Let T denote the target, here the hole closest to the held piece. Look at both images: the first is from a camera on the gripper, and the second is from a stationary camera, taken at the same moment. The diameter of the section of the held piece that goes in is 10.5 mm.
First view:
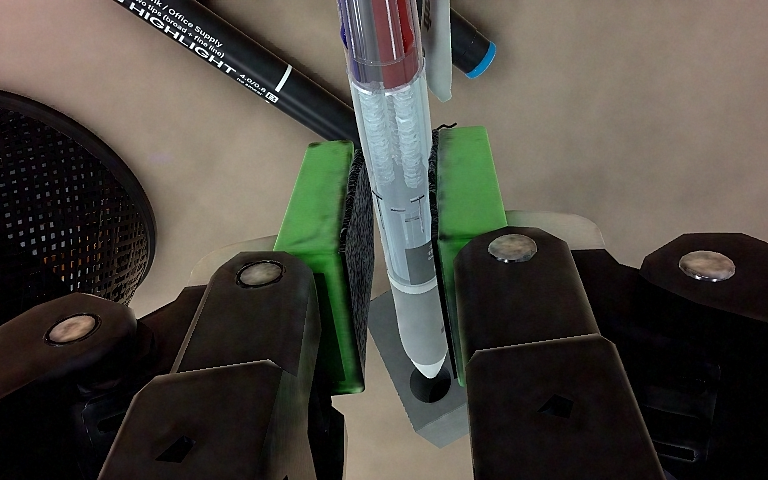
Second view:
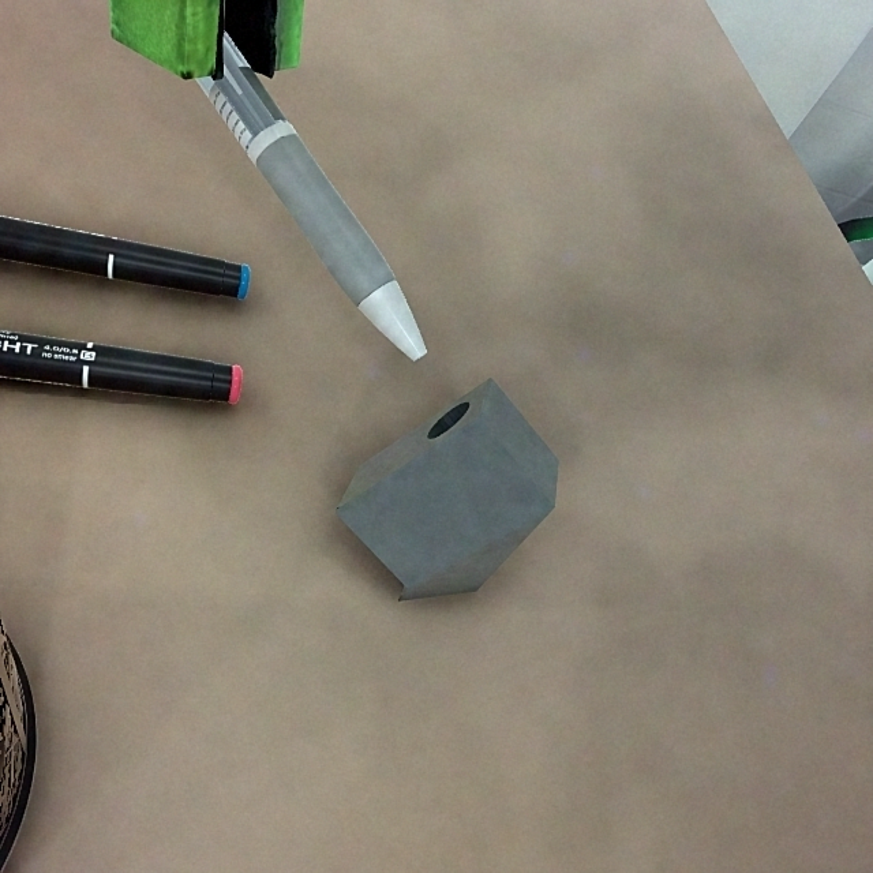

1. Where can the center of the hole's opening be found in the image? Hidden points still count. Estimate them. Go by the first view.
(430, 381)
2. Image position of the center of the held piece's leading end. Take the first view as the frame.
(430, 372)
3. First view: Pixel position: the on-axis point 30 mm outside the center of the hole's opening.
(393, 348)
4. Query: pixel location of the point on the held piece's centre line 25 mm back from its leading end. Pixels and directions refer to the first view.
(424, 327)
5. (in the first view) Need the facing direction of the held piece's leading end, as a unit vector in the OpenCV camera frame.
[0.11, 0.54, 0.84]
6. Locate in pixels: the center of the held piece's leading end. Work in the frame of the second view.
(420, 357)
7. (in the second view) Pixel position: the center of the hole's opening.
(448, 420)
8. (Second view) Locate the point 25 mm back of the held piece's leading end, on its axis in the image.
(350, 255)
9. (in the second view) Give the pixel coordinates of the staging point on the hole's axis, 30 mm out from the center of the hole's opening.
(352, 308)
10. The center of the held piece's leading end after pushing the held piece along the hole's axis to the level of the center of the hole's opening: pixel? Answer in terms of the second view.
(462, 406)
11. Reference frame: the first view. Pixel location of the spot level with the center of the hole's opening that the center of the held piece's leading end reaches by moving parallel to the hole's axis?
(445, 386)
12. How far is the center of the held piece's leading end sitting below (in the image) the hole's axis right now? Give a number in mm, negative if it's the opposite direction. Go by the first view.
1.6
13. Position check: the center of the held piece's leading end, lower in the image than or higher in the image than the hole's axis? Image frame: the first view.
lower
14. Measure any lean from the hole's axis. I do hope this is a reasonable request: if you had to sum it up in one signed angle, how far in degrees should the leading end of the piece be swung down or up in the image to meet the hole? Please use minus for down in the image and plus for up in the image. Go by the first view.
+6°
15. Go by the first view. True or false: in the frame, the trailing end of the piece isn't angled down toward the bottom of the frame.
True
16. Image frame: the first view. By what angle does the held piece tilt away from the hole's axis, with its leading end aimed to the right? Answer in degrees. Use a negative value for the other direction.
-13
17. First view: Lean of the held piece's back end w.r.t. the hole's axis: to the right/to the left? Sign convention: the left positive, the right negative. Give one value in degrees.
-13
